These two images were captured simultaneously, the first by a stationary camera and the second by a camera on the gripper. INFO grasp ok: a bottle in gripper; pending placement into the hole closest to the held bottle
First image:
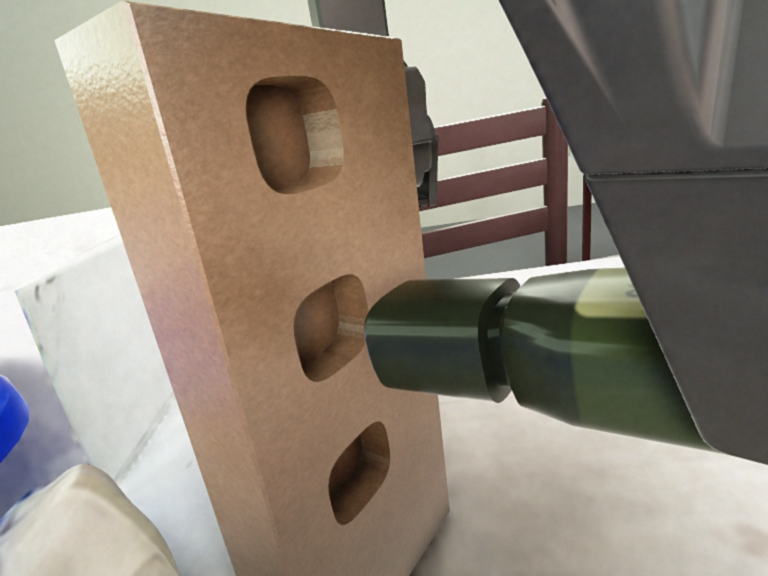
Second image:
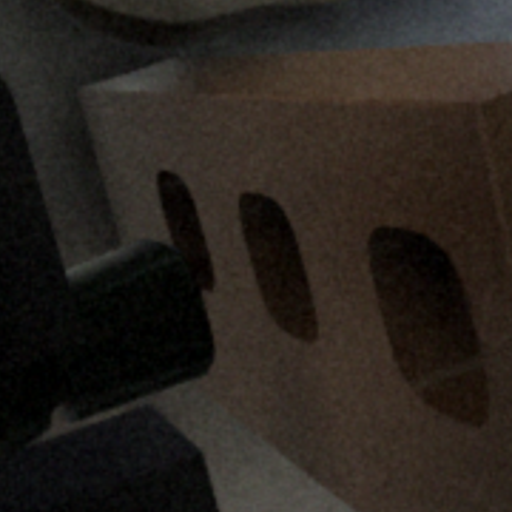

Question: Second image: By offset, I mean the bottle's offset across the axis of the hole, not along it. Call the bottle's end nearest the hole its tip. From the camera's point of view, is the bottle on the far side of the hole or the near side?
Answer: The near side
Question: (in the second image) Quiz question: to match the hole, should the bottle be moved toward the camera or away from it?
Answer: Away from it
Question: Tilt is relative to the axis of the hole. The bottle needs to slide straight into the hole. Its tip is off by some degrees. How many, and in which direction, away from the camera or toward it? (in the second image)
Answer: 7 degrees, away from the camera.
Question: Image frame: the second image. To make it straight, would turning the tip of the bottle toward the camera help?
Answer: Yes
